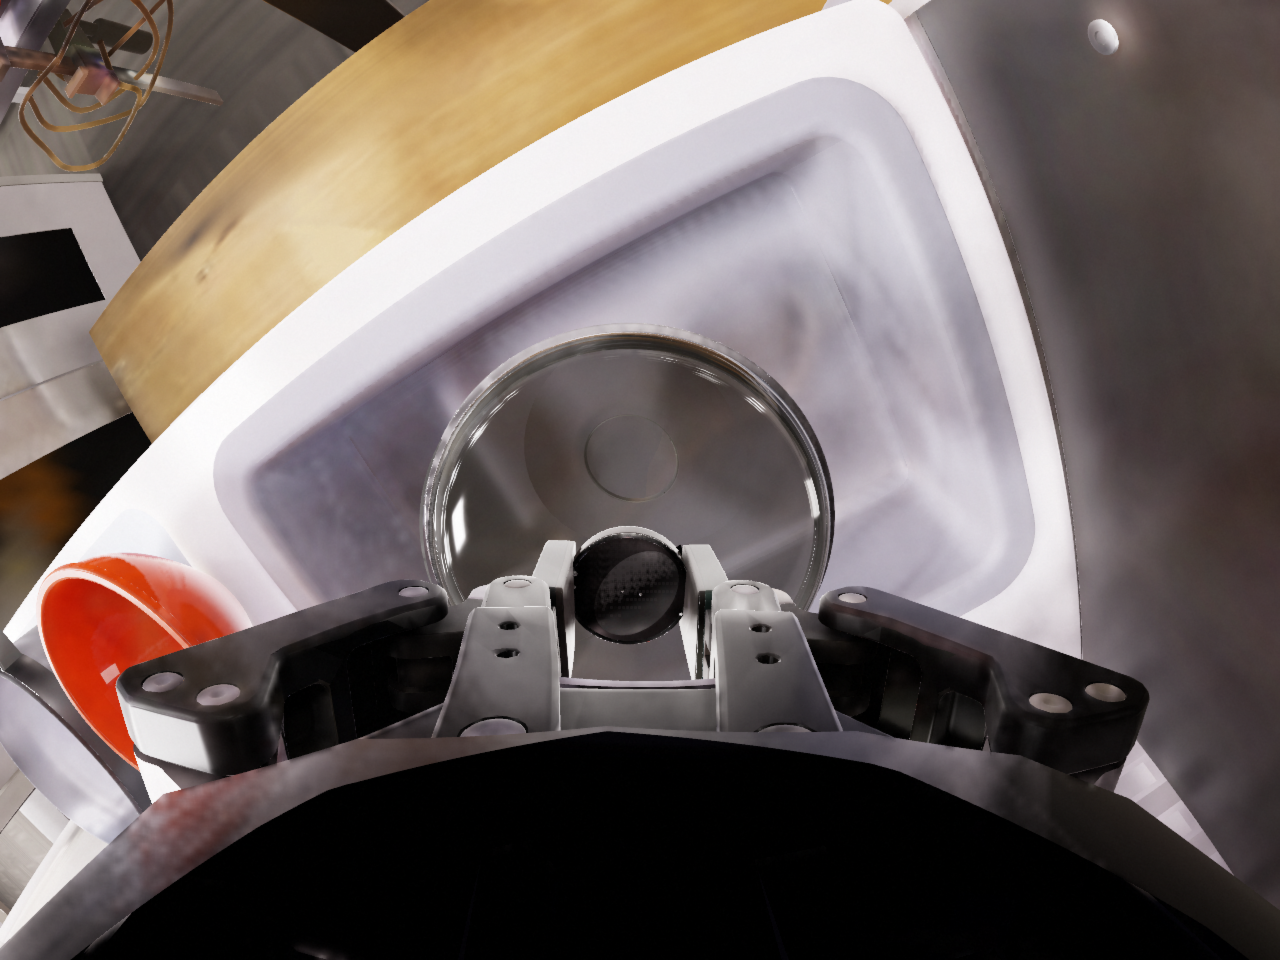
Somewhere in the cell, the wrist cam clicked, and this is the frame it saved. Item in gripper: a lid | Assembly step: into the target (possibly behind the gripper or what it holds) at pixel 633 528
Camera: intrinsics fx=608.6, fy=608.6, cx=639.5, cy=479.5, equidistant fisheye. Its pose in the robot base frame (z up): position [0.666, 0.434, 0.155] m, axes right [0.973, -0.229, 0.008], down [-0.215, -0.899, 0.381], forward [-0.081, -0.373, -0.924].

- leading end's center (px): [629, 536]
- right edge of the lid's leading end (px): [830, 536]
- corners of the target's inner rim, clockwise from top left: [238, 481], [853, 118], [1008, 560], [492, 782]
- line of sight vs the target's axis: 27°
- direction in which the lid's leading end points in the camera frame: [-0.01, -0.29, 0.96]
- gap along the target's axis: 10.4 mm
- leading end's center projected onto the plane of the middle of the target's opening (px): [629, 520]
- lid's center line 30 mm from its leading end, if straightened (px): [628, 592]
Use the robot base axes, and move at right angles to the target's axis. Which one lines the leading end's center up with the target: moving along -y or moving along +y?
-y
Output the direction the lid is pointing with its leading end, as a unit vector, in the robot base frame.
[-0.03, -0.10, -0.99]
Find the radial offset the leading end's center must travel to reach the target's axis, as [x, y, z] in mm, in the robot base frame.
[0.4, -3.1, 0.0]
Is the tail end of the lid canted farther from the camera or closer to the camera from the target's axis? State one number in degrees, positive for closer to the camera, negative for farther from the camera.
6
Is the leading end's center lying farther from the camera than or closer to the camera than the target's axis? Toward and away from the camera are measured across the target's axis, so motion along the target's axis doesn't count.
closer
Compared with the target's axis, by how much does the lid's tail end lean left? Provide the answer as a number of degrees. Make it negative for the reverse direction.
0
